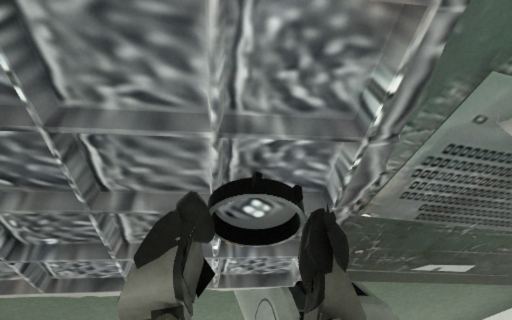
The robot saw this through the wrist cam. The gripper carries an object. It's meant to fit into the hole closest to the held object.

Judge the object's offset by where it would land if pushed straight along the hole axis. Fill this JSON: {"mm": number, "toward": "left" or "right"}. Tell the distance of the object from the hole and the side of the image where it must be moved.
{"mm": 14.9, "toward": "right"}

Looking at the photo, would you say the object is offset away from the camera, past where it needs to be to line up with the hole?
Yes

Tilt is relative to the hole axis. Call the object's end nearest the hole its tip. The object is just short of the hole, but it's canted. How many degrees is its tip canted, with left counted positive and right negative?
-4°

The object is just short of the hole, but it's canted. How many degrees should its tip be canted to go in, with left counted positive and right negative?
+4°

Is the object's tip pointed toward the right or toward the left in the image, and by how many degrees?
Toward the right, 4°
